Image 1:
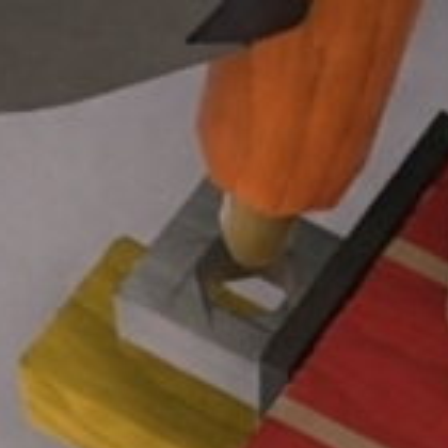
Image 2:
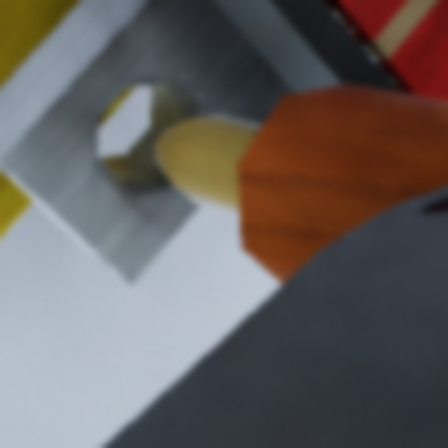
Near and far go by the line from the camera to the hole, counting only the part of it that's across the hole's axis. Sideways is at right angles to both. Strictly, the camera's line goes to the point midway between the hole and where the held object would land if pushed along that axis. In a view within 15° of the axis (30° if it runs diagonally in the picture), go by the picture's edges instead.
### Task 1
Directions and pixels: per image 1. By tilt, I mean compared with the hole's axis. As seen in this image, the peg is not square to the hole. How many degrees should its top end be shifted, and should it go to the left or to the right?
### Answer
10 degrees, to the left

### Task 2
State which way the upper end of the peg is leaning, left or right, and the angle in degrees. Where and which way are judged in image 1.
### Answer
Right, 10 degrees

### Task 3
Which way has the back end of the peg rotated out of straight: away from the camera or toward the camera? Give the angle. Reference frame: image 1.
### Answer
Toward the camera, 3°
